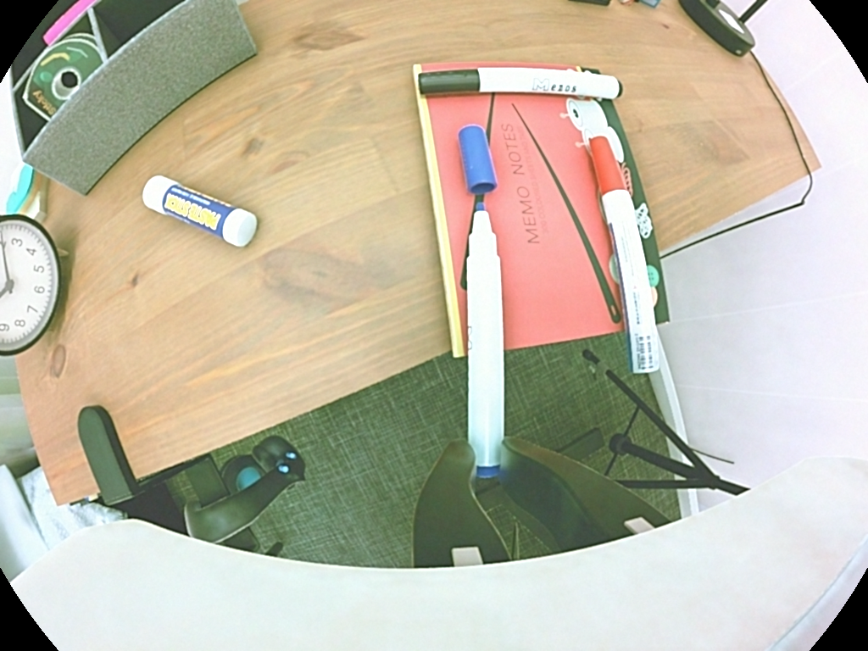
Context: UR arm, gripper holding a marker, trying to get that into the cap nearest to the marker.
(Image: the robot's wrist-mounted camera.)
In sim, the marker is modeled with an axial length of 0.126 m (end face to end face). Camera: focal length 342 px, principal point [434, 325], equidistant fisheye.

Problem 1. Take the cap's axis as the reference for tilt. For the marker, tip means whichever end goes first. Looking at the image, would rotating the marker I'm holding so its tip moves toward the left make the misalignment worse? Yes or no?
No
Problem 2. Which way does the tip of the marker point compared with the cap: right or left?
Right
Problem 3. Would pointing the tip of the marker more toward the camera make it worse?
No
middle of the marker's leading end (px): [480, 203]
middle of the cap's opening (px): [482, 188]
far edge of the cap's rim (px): [483, 193]
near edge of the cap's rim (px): [481, 182]
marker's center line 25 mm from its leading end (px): [482, 250]
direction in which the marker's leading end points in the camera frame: [0.00, -0.99, 0.16]
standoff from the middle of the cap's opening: 7.4 mm
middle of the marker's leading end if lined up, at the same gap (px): [485, 201]
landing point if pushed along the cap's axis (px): [478, 190]
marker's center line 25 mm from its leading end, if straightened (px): [489, 252]
